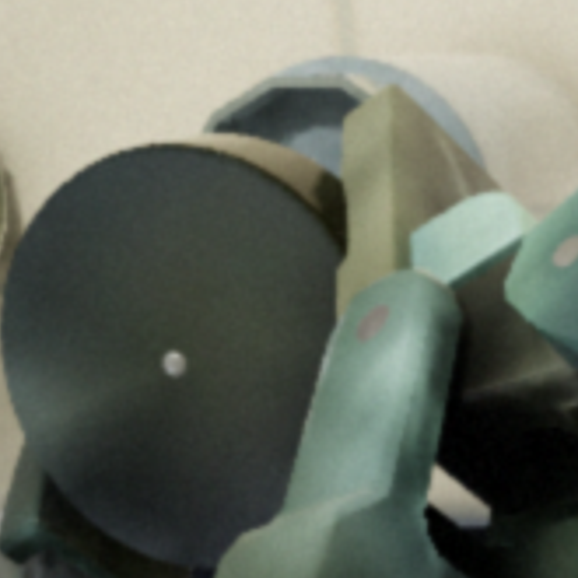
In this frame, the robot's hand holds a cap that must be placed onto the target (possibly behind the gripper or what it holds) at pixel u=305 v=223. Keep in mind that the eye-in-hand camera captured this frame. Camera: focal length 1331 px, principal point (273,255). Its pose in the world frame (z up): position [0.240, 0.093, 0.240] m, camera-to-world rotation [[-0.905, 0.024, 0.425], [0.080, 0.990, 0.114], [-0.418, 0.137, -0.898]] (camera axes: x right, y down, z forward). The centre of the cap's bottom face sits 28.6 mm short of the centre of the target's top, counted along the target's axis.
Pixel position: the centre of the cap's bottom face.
(230,336)

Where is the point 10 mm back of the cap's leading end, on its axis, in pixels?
(186,358)

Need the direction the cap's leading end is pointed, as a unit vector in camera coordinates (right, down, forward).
[0.42, -0.17, 0.89]

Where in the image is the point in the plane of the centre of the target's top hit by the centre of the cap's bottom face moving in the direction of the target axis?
(330,293)

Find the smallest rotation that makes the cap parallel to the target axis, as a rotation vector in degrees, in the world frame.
[2, 0, 0]

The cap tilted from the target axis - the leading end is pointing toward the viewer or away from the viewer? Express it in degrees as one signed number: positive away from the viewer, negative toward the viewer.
-0.9

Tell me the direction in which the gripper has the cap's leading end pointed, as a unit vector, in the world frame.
[-0.01, -0.03, -1.00]

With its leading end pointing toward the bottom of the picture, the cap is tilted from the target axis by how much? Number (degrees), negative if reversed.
-1.8

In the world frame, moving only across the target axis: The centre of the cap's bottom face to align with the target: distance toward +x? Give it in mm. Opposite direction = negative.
2.8
